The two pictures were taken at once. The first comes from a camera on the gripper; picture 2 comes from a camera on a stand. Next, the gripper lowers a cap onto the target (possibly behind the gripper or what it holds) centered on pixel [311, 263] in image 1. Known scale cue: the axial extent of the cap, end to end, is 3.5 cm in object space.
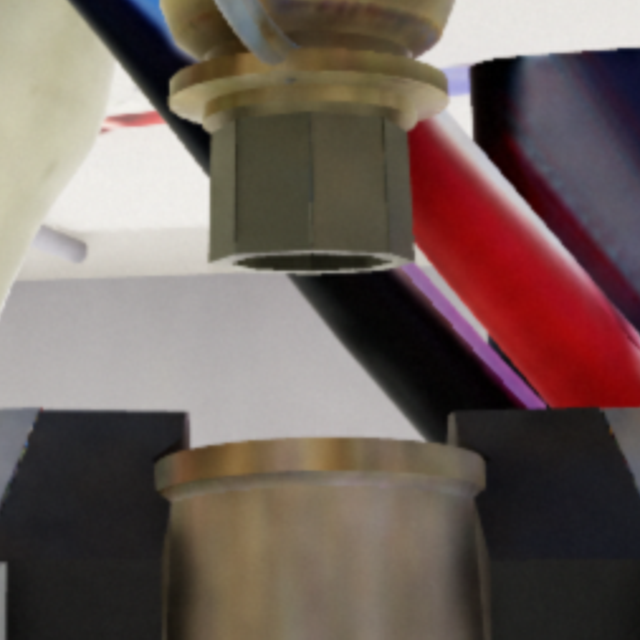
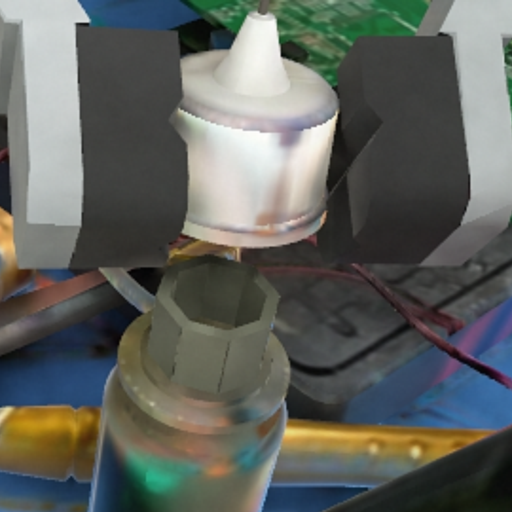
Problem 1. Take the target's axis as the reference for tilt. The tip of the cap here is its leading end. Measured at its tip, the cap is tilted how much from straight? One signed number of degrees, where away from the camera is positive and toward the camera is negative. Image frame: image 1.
+9°
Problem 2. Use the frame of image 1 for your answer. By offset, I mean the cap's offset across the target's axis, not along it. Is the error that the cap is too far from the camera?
No
